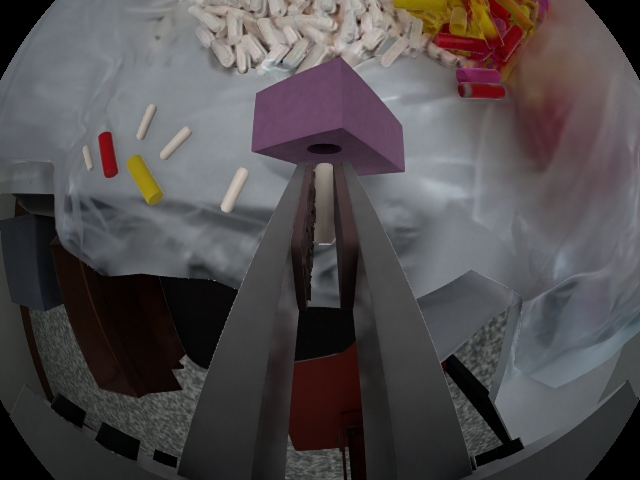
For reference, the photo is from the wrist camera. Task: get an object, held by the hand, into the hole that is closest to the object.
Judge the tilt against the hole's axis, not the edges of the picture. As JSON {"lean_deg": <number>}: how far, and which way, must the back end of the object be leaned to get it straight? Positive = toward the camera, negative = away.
{"lean_deg": -12}
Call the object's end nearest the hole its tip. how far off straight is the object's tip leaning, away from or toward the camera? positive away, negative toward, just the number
+12°
